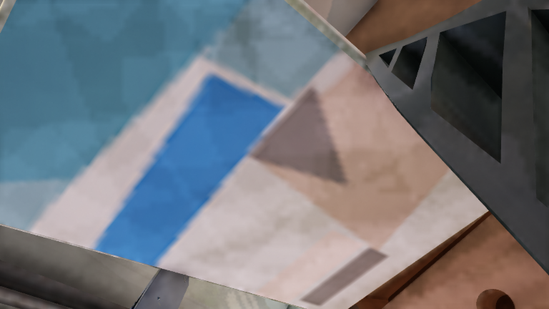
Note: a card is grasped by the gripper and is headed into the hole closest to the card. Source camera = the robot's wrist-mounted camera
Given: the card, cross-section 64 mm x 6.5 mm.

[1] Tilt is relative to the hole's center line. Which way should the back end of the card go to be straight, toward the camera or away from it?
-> Toward the camera, by 15°.
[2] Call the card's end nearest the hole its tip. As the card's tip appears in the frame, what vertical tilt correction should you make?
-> Tip tilted up
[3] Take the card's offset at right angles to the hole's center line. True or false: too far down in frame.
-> True
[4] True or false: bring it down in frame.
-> False
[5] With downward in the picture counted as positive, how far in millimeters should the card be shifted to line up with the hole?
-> -6 mm
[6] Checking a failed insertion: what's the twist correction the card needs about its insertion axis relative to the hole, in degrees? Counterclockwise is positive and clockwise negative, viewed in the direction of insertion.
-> 8°
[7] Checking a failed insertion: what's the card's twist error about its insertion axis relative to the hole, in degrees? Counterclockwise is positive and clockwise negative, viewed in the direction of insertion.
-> -8°
